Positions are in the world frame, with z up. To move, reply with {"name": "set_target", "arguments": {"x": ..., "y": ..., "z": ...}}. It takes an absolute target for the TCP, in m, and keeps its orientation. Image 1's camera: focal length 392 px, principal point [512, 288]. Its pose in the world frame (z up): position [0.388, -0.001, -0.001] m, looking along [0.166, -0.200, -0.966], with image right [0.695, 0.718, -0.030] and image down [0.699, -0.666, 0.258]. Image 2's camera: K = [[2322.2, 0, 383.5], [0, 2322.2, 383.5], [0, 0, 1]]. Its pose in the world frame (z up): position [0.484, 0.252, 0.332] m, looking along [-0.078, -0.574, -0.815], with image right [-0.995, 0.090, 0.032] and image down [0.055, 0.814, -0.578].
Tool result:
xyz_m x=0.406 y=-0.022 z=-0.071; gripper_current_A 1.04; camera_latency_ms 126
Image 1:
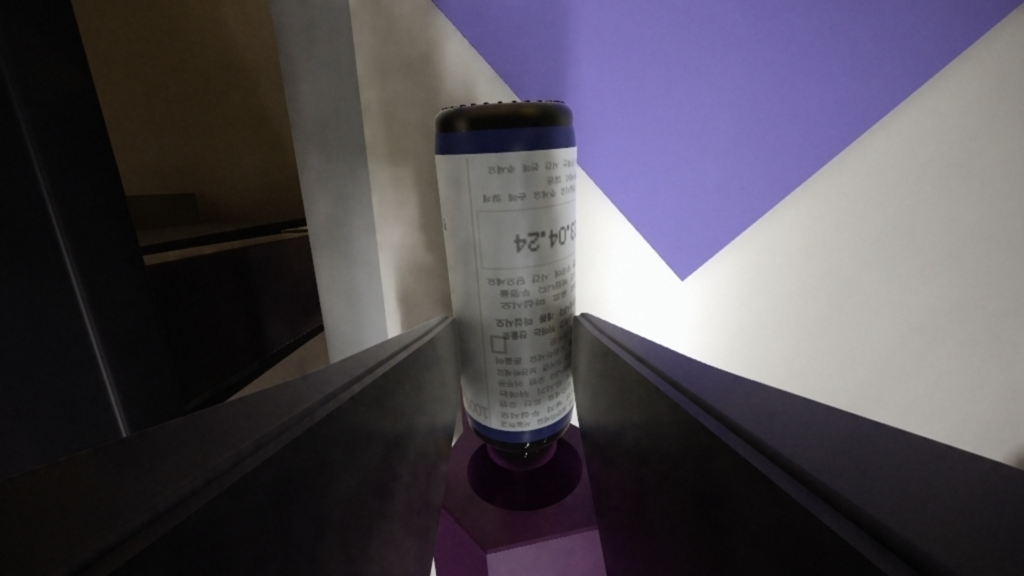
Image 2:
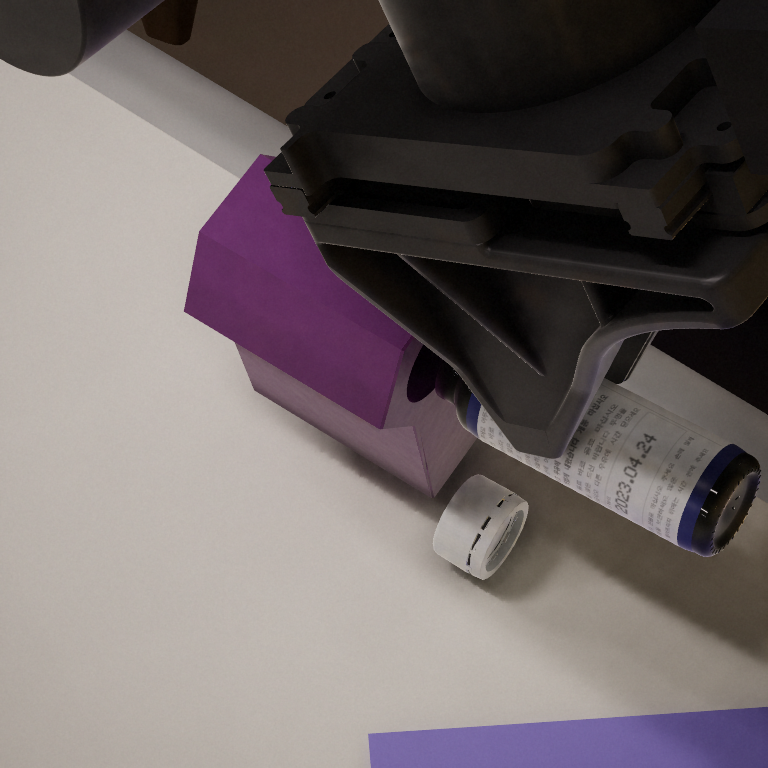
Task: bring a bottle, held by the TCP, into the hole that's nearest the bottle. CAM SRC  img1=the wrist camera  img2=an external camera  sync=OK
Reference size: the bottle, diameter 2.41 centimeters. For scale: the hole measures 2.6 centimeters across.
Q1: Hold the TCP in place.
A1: {"name": "set_target", "arguments": {"x": 0.406, "y": -0.022, "z": -0.071}}
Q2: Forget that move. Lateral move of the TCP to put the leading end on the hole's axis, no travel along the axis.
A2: {"name": "set_target", "arguments": {"x": 0.406, "y": -0.022, "z": -0.069}}
